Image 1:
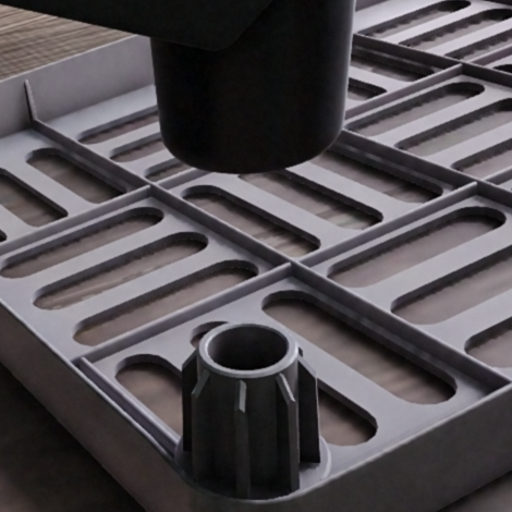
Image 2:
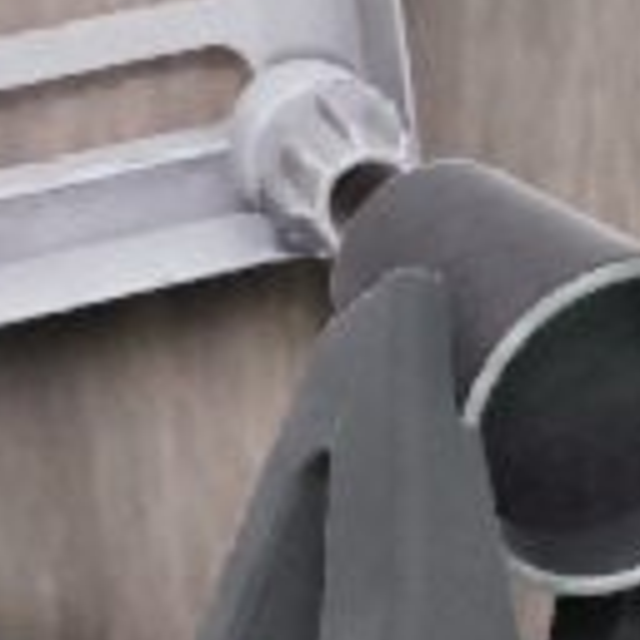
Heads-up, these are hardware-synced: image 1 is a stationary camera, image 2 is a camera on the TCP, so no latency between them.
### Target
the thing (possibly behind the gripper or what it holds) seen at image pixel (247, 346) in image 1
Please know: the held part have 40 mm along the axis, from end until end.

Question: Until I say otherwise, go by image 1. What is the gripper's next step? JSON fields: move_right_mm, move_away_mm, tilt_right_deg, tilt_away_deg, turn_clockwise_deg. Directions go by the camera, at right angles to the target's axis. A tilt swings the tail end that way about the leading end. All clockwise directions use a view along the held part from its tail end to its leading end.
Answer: {"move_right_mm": -0.8, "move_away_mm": -2.6, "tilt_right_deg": 0, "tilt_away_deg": 3, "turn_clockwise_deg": 0}
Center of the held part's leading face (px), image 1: (250, 135)
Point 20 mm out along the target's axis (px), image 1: (245, 225)
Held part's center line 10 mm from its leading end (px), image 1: (249, 61)
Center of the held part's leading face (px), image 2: (437, 266)
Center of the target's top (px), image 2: (372, 205)
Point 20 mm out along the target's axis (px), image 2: (420, 251)
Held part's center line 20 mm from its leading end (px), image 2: (519, 338)
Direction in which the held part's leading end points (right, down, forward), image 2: [-0.41, -0.31, 0.86]
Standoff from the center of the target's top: 31.7 mm
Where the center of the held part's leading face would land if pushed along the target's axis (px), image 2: (357, 190)
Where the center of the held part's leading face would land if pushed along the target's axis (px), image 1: (252, 336)
